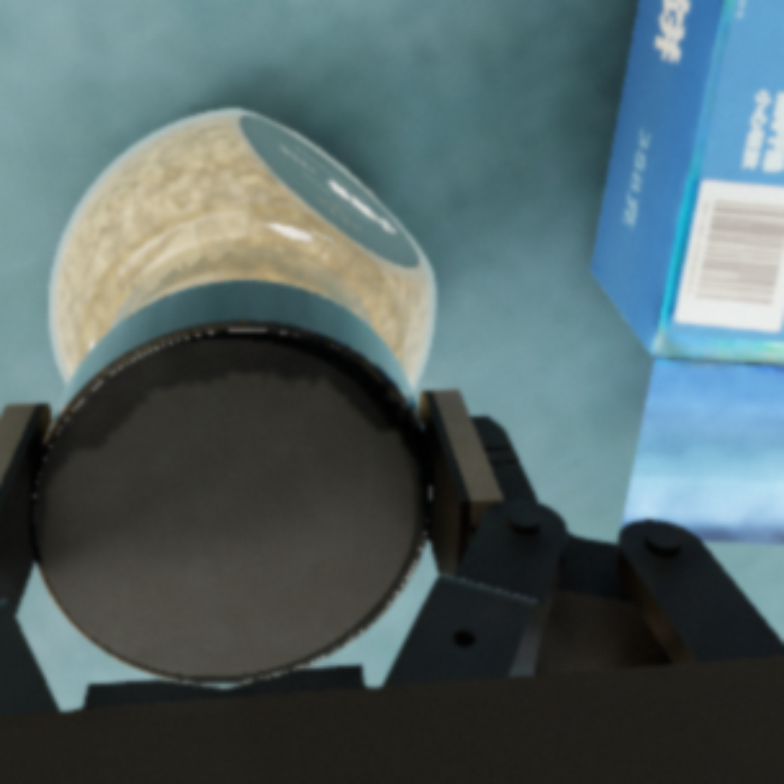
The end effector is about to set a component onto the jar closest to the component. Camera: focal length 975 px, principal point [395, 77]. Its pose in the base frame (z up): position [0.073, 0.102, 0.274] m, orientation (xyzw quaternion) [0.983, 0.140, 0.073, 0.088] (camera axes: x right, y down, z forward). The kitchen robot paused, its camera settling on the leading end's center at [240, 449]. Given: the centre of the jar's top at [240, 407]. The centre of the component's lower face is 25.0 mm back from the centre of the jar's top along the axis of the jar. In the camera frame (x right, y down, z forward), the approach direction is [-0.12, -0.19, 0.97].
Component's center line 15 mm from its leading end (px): [238, 499]
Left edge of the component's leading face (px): [51, 448]
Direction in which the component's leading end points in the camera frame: [-0.13, -0.18, 0.97]
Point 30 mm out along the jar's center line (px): [234, 495]
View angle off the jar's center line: 30°
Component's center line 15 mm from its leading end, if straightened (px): [236, 500]
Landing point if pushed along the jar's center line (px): [244, 381]
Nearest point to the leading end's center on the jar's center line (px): [235, 479]
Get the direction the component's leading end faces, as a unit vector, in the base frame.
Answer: [-0.01, -0.02, -1.00]
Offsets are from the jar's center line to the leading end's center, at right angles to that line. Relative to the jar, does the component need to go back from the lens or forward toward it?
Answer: Back from the lens, 6.0 mm.
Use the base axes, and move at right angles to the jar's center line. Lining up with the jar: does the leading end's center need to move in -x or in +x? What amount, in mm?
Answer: +x, 0.7 mm
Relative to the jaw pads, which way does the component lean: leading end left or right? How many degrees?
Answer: 0°
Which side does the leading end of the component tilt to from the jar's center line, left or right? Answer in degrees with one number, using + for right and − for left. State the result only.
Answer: -1
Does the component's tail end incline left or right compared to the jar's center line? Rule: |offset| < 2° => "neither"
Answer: neither
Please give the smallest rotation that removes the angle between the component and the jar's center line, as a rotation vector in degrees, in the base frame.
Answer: [1, -1, 0]
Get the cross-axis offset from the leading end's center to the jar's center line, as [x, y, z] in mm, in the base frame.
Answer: [0.7, -6.0, 0.0]
